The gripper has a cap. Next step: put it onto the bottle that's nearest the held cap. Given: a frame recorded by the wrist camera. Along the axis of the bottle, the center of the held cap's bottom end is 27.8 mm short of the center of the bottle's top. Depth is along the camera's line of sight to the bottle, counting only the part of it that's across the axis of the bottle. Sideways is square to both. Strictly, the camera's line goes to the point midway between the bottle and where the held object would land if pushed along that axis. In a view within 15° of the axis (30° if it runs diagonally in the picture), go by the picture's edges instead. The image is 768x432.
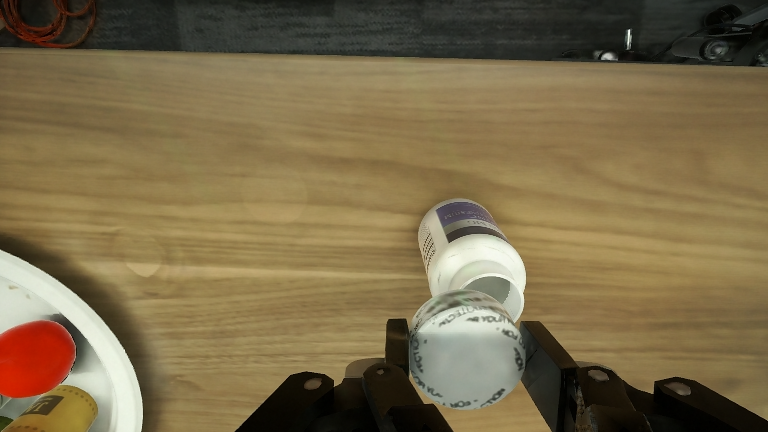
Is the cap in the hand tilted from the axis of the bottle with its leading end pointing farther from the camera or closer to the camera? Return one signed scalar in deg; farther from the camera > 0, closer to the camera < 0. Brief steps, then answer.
If it were straight, the cap would be seen about 37° from end-on
It's seen about 30° from end-on
Its rear end leans 37 - 30 = 7° closer to the camera, so its leading end points farther from the camera
Answer: 7
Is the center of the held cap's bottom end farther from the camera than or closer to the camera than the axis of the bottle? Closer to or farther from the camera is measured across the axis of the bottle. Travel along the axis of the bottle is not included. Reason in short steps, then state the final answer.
Leading end at (460, 335), bottle at (488, 305)
Gap along the axis ≈ 27.8 mm
Pushed straight on, it lands at (448, 297)
Its miss has a component of 20.7 px closer to the camera
Scale that way ≈ 1.99 px/mm
Offset = 20.7 / 1.99 = 10.4 mm
Answer: closer
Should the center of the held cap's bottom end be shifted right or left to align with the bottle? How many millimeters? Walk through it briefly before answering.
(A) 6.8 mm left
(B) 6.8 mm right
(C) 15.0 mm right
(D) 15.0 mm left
Leading end at (460, 335), bottle at (488, 305)
Gap along the axis ≈ 27.8 mm
Pushed straight on, it lands at (448, 297)
Its miss has a component of 34.7 px left
Scale that way ≈ 2.32 px/mm
Offset = 34.7 / 2.32 = 15.0 mm
Answer: C
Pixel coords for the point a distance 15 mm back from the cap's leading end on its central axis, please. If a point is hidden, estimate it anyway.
(467, 358)
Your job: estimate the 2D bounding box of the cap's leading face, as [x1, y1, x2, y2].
[408, 287, 512, 381]
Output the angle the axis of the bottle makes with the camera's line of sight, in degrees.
34 degrees
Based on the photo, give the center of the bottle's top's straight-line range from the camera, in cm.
20.4 cm
